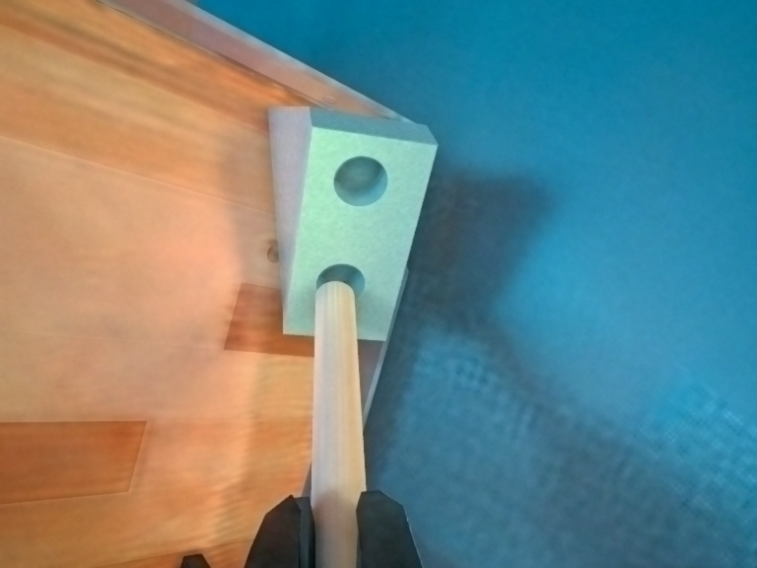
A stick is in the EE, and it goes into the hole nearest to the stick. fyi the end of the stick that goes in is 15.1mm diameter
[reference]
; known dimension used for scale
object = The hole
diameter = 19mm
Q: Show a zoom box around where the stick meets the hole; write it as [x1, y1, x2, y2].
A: [260, 260, 430, 430]
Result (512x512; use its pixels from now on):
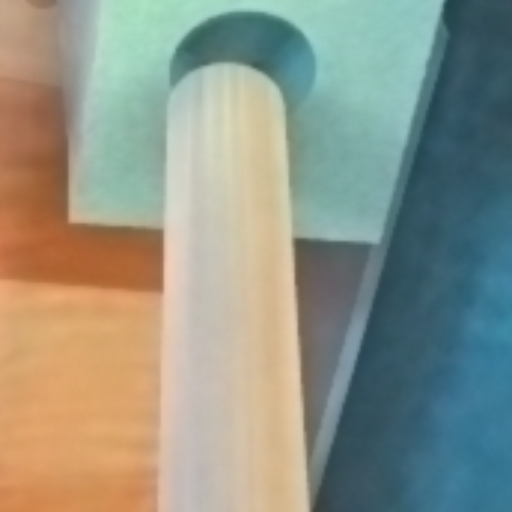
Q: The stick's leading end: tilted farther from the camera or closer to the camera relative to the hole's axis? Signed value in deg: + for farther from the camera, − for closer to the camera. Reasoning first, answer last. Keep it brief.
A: If it were straight, the stick would be seen about 36° from end-on
It's seen about 40° from end-on
Its back end leans 40 - 36 = 4° farther from the camera, so its leading end points closer to the camera
So: -4
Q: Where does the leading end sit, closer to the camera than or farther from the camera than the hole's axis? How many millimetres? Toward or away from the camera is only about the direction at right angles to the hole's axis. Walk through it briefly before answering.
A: Leading end at [226, 106], hole at [243, 72]
Gap along the axis ≈ 1.8 mm
Pushed straight in, it lands at [225, 98]
Its miss has a component of 23.7 px farther from the camera
Scale that way ≈ 6.32 px/mm
Offset = 23.7 / 6.32 = 3.7 mm
So: Farther, 3.7 mm
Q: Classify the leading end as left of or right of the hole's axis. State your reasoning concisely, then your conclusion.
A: Leading end at [226, 106], hole at [243, 72]
Gap along the axis ≈ 1.8 mm
Pushed straight in, it lands at [225, 98]
Its miss has a component of 21.6 px left
Scale that way ≈ 7.74 px/mm
Offset = 21.6 / 7.74 = 2.8 mm
So: Left
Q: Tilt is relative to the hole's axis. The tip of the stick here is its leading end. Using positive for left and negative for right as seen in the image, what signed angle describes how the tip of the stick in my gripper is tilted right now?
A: -5°
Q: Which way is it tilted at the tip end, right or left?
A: right
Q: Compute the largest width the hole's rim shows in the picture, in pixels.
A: 148 px
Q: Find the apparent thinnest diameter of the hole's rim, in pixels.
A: 120 px
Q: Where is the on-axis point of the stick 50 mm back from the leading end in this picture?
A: [226, 406]
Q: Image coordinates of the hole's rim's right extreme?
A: [316, 62]
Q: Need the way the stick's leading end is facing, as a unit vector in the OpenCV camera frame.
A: [-0.06, -0.62, 0.78]
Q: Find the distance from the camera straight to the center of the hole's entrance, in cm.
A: 22.0 cm
